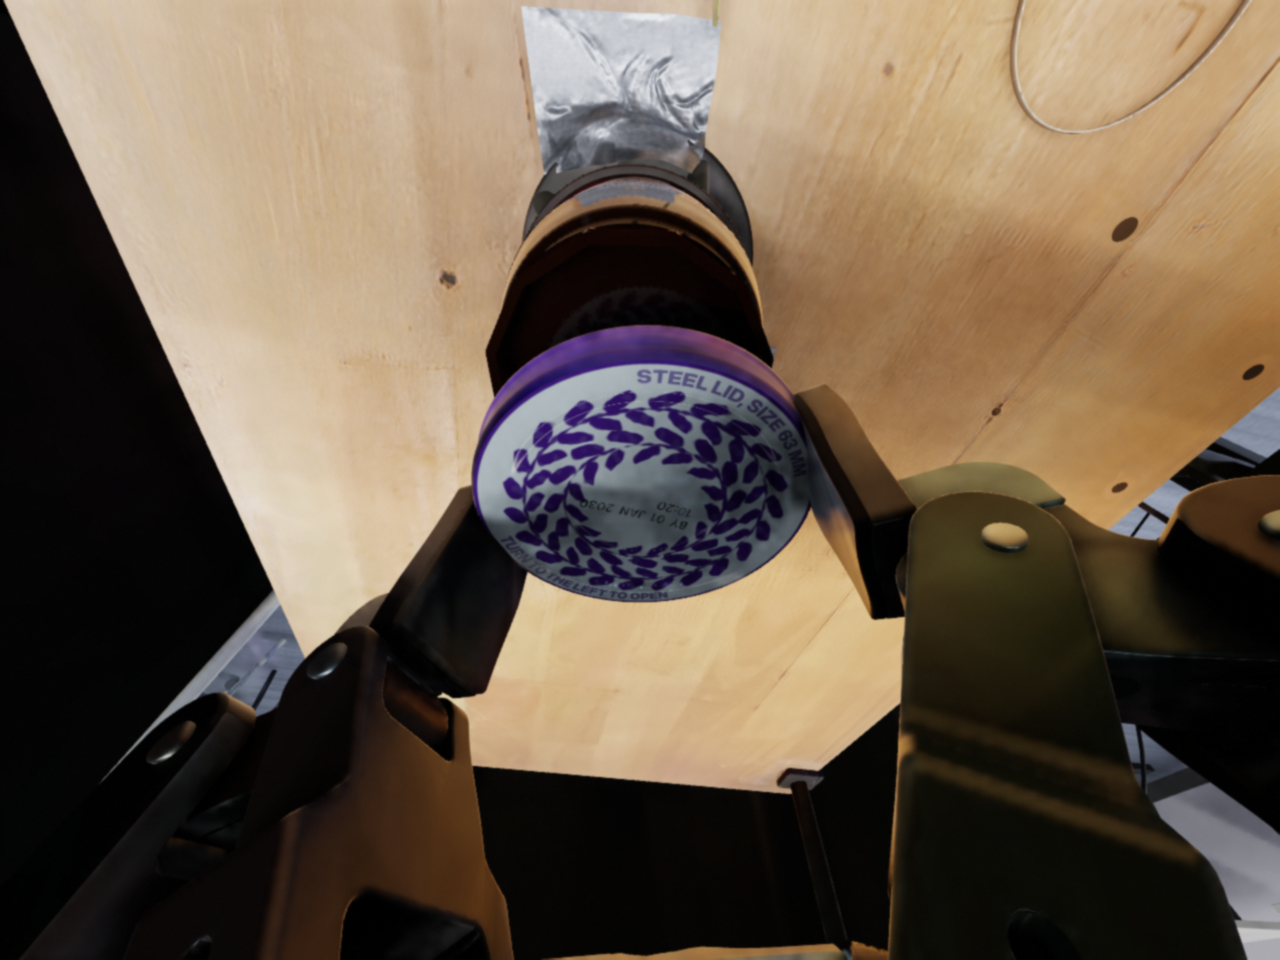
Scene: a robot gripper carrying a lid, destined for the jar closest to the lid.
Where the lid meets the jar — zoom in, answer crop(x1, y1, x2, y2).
crop(300, 80, 920, 700)
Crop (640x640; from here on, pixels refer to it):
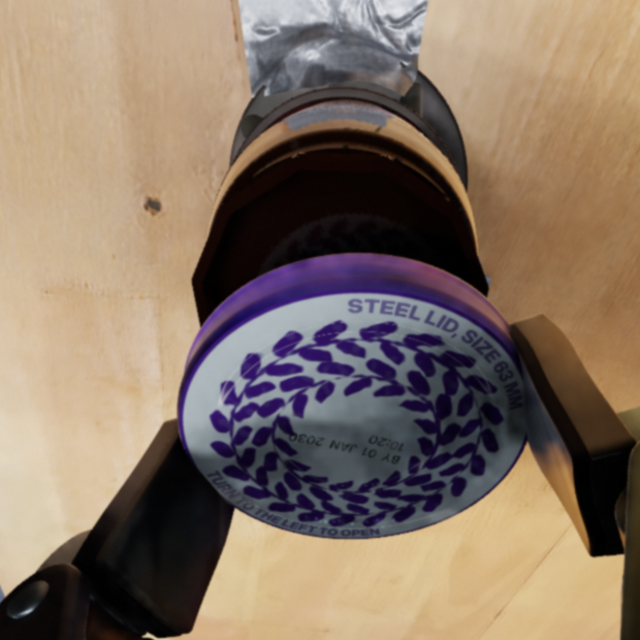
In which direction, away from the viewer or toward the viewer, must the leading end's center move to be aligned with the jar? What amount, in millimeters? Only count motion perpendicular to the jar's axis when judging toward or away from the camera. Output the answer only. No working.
14.5 mm toward
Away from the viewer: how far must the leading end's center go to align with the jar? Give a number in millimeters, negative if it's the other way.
-14.5
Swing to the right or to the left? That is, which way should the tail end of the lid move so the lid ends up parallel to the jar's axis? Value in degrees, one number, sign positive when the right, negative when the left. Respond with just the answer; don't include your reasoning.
-2
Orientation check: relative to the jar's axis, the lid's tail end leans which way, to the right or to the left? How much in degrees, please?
2° right
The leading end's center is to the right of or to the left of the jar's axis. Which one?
right
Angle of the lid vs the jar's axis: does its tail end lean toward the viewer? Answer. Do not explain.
no
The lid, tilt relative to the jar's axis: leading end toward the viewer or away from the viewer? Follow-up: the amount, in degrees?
6° toward
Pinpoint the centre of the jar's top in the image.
(340, 321)
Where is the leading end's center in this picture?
(354, 414)
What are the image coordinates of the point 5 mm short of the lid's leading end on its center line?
(355, 431)
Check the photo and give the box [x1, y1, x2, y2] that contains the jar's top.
[191, 156, 485, 432]
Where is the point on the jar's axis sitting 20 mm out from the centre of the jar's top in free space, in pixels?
(337, 371)
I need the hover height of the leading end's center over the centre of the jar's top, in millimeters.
12.5
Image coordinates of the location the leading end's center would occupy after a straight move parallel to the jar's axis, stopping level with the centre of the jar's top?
(354, 381)
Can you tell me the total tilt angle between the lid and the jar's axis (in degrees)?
6
